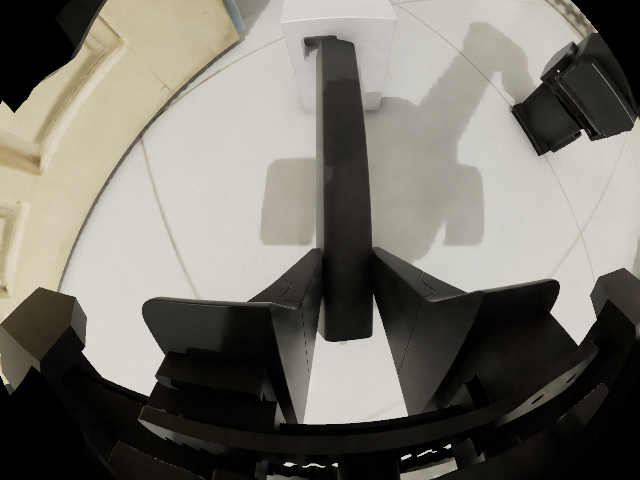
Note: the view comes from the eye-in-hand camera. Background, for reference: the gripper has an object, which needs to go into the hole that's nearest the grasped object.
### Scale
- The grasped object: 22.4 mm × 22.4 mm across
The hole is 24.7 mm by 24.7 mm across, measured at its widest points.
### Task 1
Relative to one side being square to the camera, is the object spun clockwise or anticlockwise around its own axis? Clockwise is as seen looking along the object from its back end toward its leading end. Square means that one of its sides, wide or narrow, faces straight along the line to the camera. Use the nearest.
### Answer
clockwise

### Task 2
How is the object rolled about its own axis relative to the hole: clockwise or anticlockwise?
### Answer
clockwise

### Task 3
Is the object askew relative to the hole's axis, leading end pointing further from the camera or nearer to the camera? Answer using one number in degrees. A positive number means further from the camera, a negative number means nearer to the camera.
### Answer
1

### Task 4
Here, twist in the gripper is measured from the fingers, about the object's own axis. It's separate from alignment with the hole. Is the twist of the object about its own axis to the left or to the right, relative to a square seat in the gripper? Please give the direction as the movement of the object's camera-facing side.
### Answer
right

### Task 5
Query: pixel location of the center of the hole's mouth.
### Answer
[320, 49]

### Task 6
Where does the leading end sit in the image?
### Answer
[334, 50]

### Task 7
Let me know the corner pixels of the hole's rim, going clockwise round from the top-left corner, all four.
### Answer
[299, 37], [338, 34], [339, 60], [304, 62]

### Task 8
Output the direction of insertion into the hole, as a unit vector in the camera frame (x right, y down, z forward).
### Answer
[-0.02, -0.99, 0.10]

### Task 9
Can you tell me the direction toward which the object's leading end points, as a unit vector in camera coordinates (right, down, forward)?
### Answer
[-0.01, -0.99, 0.11]

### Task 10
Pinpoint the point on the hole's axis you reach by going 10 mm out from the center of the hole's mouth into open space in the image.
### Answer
[321, 57]

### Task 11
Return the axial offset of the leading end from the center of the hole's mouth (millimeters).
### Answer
3 mm

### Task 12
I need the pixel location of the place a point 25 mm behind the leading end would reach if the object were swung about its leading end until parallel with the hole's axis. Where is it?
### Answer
[337, 74]

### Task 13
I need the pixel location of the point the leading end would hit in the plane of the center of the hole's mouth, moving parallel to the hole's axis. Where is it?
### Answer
[334, 48]
